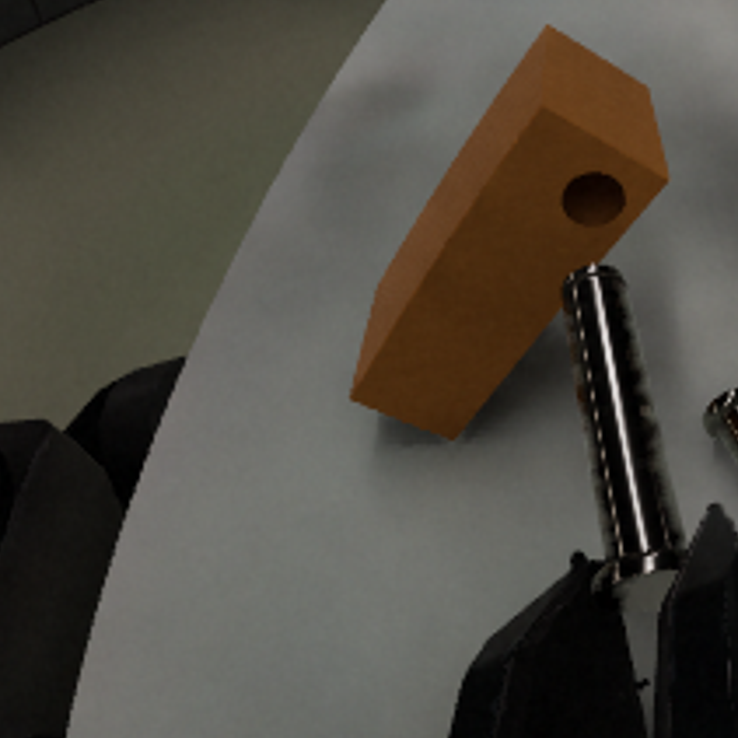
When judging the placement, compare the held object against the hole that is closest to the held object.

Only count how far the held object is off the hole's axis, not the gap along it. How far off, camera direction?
2.0 mm too close to the camera.
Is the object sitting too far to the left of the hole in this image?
Yes
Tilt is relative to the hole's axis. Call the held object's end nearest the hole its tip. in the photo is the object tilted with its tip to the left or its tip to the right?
left
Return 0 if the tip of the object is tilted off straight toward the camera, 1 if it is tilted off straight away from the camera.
0
